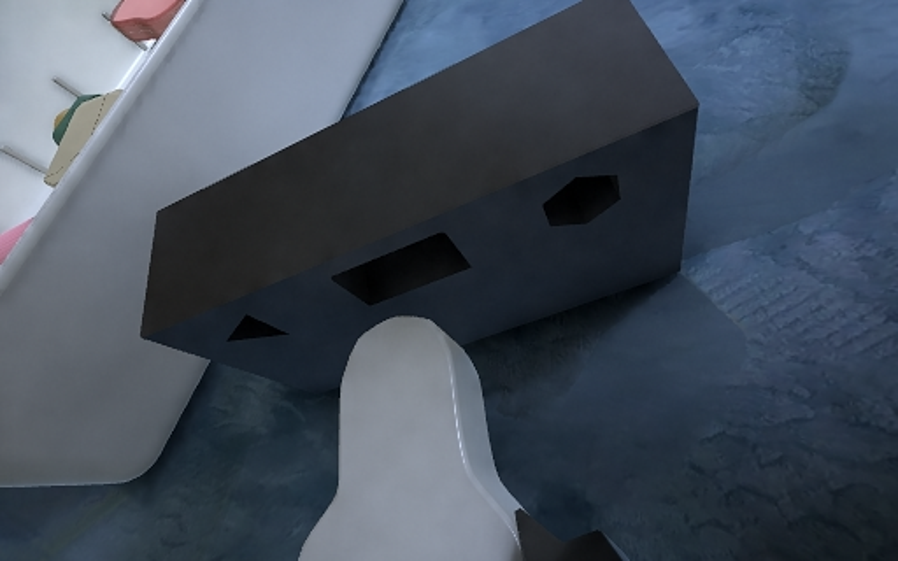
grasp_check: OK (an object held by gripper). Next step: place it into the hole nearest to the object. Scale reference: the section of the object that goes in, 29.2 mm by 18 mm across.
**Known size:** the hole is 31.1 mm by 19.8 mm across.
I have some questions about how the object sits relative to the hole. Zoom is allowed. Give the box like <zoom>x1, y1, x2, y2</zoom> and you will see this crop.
<zoom>90, 11, 640, 561</zoom>
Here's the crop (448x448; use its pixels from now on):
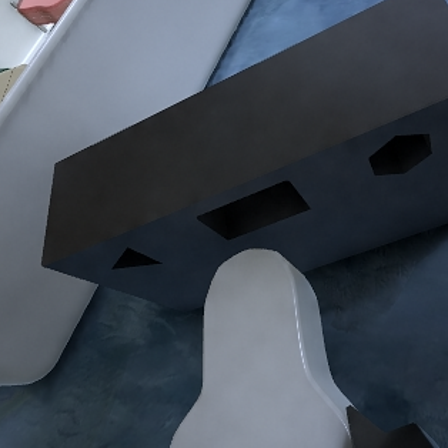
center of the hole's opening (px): (255, 213)
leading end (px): (259, 259)
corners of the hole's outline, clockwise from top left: (194, 217), (288, 179), (311, 208), (228, 240)
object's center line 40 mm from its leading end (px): (266, 398)
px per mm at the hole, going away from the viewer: 1.7
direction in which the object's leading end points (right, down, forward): [-0.09, -0.86, 0.51]
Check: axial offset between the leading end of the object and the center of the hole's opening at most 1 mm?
no
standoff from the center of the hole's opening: 12 mm
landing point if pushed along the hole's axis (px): (254, 225)
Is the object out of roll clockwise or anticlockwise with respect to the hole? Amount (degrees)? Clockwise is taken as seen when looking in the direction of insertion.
anticlockwise, 1 degree
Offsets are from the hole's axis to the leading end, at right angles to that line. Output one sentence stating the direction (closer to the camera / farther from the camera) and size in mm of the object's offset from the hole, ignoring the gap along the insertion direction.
The object is 8 mm farther from the camera.
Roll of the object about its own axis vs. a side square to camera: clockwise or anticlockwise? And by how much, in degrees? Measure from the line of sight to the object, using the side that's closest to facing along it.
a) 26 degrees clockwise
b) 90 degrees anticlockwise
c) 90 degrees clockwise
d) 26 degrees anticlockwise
d
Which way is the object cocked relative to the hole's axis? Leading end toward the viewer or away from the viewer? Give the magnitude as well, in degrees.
away, 1 degree
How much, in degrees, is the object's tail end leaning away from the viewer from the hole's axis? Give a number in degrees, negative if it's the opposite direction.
-1
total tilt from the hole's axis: 6 degrees
